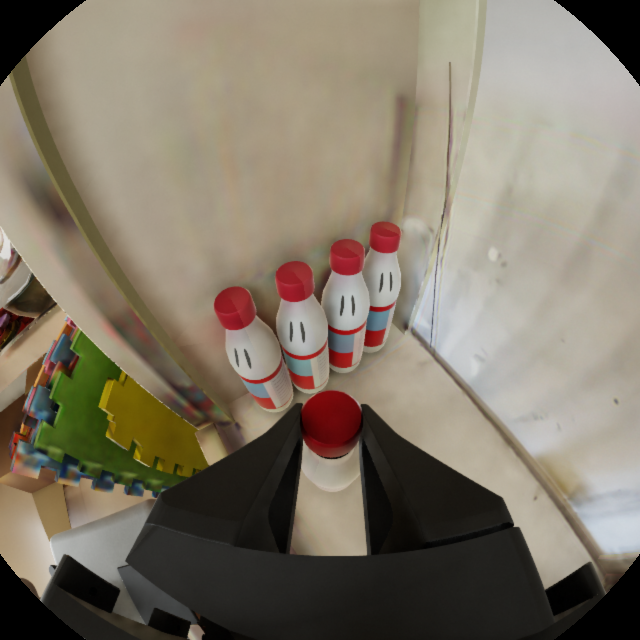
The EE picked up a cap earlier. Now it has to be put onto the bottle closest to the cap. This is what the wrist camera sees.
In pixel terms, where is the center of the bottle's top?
[332, 435]
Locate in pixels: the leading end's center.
[331, 429]
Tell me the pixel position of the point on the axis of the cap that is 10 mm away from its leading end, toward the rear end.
[331, 420]
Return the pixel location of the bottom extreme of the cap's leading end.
[331, 457]
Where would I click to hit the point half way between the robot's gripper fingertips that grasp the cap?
[331, 415]
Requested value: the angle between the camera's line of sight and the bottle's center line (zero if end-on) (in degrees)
14
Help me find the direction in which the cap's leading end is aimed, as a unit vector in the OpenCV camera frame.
[0.03, 0.68, 0.73]
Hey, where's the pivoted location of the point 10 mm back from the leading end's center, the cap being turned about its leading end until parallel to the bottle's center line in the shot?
[331, 422]
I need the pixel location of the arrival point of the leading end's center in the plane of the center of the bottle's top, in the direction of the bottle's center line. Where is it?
[331, 430]
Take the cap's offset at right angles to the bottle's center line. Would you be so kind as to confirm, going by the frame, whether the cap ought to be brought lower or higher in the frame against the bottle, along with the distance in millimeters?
Lower, 2.1 mm
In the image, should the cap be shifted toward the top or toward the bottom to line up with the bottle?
Toward the bottom
